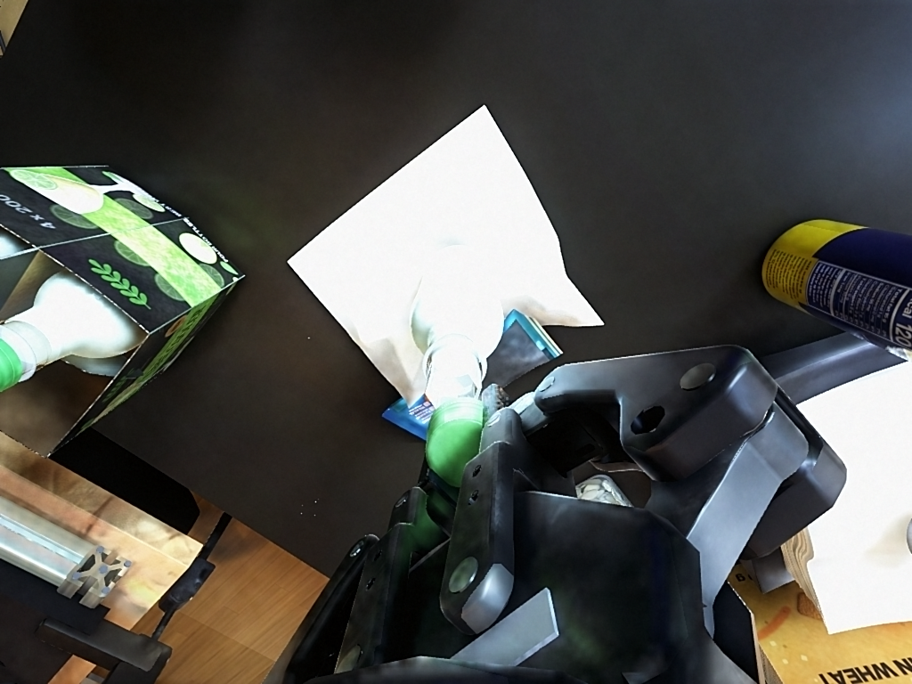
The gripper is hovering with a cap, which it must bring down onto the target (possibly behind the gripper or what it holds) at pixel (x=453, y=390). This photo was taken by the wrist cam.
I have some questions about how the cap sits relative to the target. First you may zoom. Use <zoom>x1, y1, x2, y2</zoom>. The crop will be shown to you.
<zoom>360, 310, 530, 480</zoom>
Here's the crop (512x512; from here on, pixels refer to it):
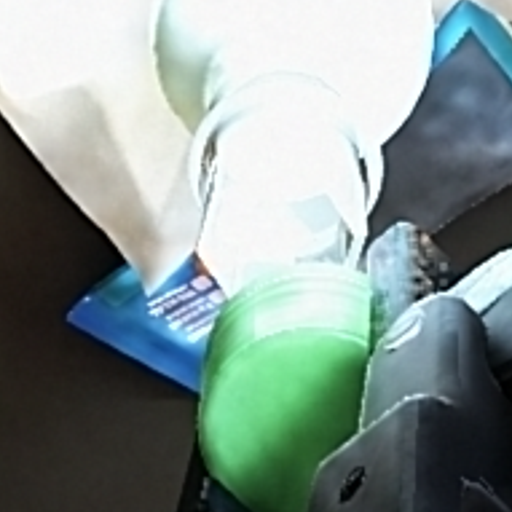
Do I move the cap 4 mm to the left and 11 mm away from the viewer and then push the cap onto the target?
No. That move goes the wrong way. Tilt the cap's rear end 9 degrees away from the viewer, pivoting on its leading end. Shift the cap 4 mm to the left and 11 mm toward the viewer. Then push it straight on.
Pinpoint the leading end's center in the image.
[313, 362]
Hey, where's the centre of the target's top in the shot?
[281, 242]
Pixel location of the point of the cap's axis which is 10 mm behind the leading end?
[314, 403]
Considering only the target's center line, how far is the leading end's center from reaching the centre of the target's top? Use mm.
9 mm
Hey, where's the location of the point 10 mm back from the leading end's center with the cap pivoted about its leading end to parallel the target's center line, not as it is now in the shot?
[313, 415]
